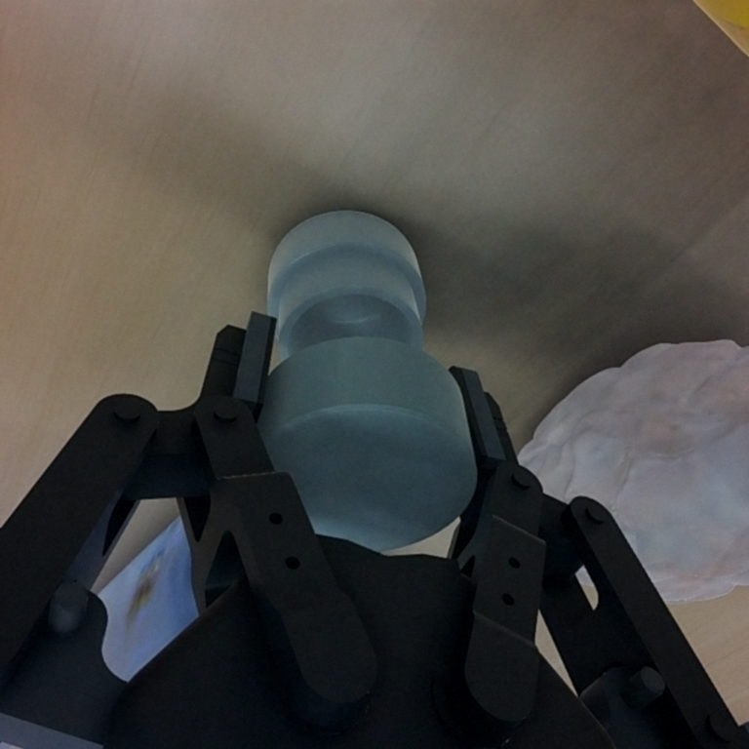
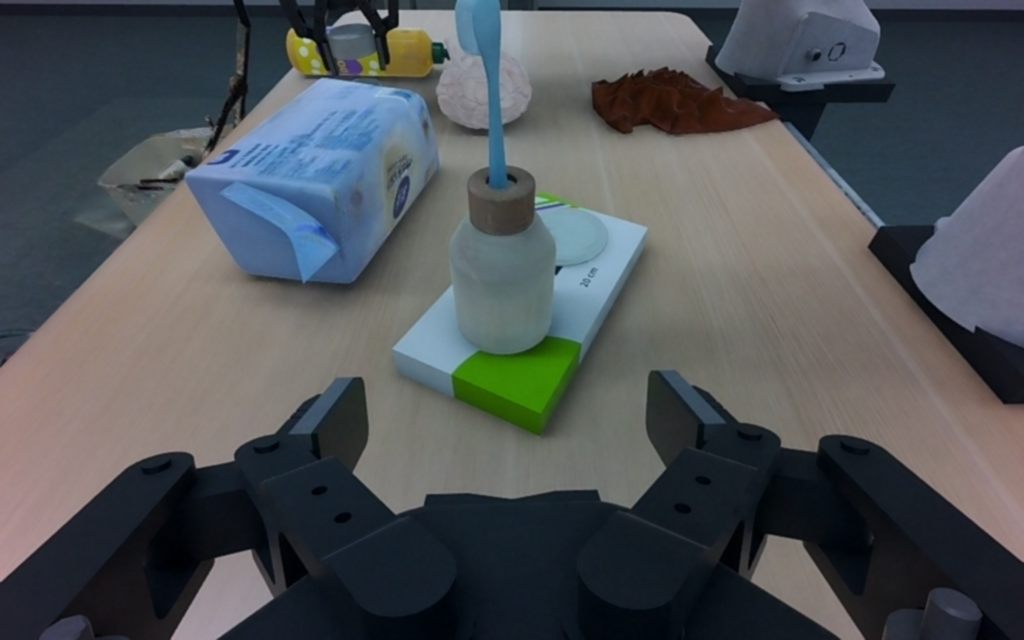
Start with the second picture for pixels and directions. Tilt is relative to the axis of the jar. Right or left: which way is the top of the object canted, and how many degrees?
Left, 3 degrees
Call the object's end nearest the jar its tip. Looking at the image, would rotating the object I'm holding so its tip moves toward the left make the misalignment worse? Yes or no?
No
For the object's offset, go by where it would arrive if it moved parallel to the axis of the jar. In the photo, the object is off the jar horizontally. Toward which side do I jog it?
The right side
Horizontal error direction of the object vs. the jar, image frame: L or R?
L
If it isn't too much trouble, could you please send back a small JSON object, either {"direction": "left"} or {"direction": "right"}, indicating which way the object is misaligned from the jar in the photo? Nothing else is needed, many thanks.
{"direction": "left"}
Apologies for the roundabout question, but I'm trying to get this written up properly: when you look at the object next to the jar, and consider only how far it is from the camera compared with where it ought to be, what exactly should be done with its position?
Move it closer to the camera
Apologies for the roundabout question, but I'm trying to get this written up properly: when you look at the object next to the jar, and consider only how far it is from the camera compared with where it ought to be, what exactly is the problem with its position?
It's too far from the camera
